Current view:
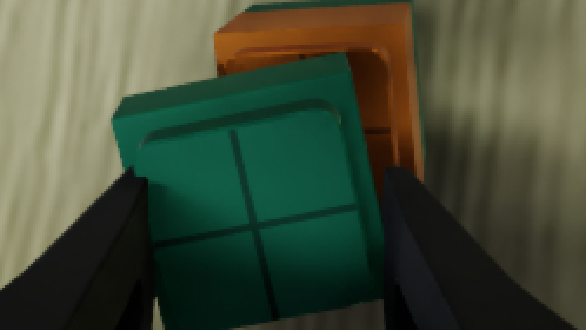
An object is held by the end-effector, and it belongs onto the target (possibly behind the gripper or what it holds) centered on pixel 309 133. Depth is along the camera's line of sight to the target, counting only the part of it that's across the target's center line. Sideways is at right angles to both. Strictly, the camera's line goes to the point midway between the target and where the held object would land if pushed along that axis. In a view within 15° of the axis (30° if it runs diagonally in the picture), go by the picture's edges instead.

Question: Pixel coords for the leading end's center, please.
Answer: [257, 180]
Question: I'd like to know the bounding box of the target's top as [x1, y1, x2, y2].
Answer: [220, 46, 401, 213]
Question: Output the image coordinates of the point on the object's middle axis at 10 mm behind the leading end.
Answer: [255, 211]
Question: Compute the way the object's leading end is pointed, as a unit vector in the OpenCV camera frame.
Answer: [0.03, -0.16, 0.99]
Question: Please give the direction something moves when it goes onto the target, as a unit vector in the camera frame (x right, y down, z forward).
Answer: [0.23, -0.13, 0.96]
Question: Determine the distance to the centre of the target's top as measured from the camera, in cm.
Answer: 14.1 cm
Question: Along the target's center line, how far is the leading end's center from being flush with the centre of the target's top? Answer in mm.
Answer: 17 mm
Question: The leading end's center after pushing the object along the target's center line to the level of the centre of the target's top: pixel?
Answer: [281, 139]
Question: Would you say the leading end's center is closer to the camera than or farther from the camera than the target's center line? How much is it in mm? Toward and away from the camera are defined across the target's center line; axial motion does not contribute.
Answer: farther, 3 mm
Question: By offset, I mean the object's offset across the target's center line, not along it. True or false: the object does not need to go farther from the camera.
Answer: True
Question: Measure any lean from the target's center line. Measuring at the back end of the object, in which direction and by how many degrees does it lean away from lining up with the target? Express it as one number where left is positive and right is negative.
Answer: -11°
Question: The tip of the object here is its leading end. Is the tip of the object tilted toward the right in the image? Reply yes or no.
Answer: no
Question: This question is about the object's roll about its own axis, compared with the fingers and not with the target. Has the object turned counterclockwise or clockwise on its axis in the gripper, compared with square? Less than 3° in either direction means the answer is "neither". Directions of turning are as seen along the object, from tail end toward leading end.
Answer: counterclockwise
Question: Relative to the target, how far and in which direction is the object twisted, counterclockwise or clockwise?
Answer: It's twisted 6° counterclockwise.
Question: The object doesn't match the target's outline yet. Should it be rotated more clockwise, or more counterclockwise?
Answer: It should be rotated more clockwise.
